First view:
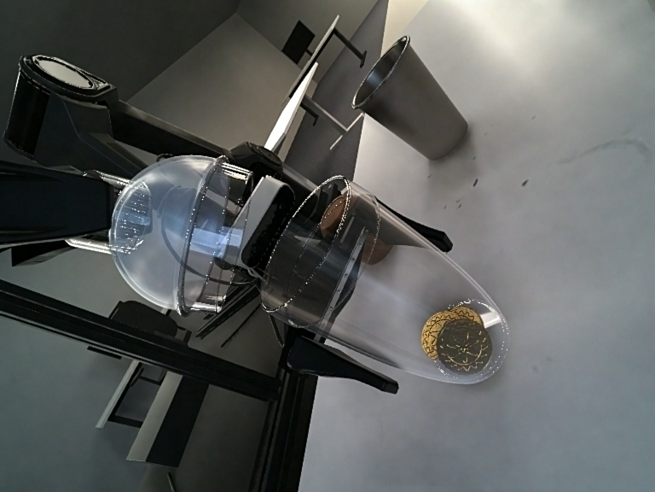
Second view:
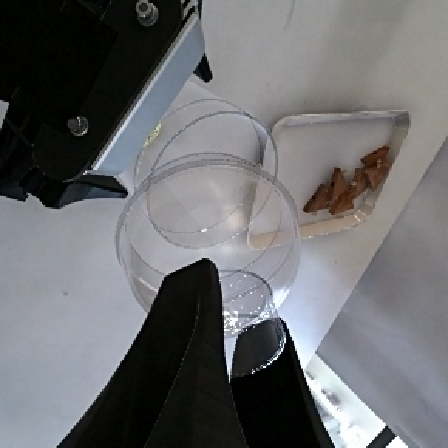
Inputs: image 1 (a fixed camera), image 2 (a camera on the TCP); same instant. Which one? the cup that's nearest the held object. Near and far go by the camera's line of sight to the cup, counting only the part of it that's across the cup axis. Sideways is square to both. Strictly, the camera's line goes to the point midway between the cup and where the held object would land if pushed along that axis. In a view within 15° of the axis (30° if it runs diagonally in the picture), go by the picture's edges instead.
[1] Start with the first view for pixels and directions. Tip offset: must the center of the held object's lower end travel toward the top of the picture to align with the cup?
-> Yes
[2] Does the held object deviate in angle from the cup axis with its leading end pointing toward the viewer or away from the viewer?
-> Toward
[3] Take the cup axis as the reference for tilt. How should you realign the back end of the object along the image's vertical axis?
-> Tilt it up
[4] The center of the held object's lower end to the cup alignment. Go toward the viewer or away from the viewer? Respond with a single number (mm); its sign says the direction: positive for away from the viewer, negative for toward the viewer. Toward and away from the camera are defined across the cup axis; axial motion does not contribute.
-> -11
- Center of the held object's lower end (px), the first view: [237, 242]
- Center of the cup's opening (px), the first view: [299, 240]
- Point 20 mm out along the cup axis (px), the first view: [269, 221]
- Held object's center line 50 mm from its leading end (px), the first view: [139, 220]
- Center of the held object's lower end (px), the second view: [205, 225]
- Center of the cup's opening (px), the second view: [216, 188]
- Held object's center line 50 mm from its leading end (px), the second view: [220, 299]
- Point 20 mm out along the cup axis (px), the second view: [234, 204]
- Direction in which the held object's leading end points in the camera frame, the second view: [-0.13, -0.67, 0.73]
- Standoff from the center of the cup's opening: 27 mm
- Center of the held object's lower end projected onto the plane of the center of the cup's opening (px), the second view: [182, 200]
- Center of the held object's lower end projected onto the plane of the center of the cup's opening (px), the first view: [278, 265]
